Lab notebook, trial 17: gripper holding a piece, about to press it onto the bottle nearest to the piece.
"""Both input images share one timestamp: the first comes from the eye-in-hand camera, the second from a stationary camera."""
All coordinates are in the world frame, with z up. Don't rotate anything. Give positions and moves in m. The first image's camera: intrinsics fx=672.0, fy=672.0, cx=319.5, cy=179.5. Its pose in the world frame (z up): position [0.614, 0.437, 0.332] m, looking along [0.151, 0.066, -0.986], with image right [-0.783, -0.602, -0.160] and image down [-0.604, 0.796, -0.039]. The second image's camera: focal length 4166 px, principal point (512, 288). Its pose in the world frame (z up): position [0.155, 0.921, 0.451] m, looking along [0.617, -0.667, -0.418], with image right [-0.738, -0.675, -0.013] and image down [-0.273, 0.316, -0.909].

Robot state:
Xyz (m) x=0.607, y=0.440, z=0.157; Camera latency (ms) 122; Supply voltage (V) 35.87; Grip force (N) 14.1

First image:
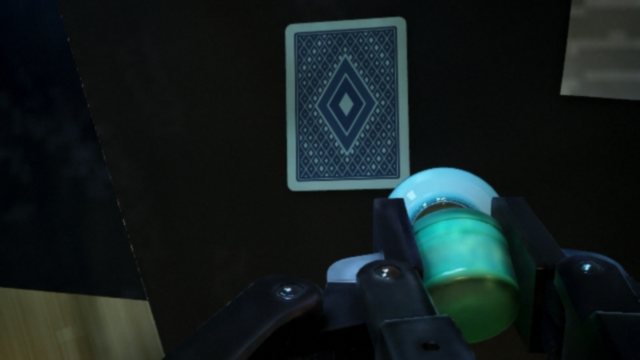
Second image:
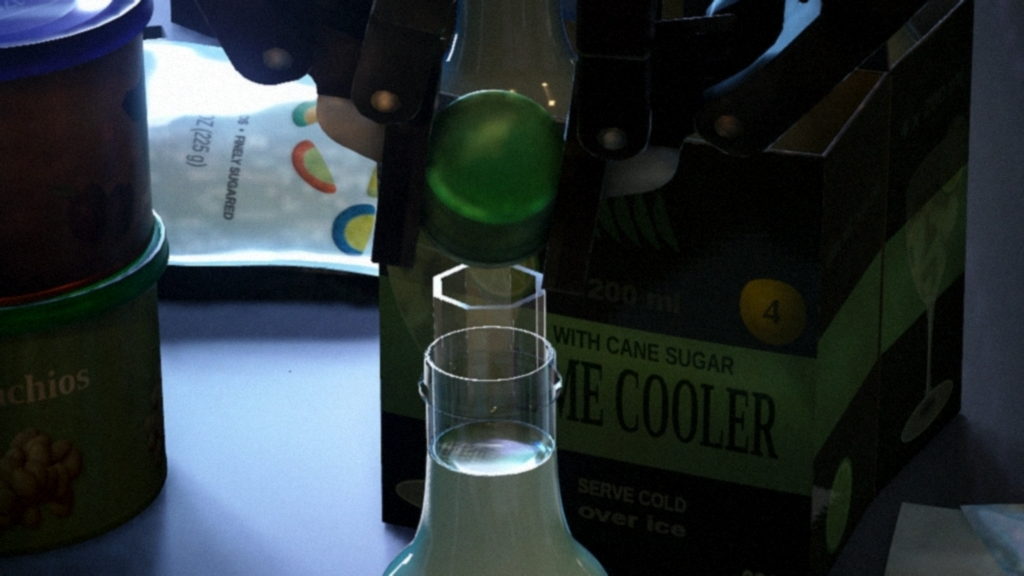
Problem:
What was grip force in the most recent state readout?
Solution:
14.1 N
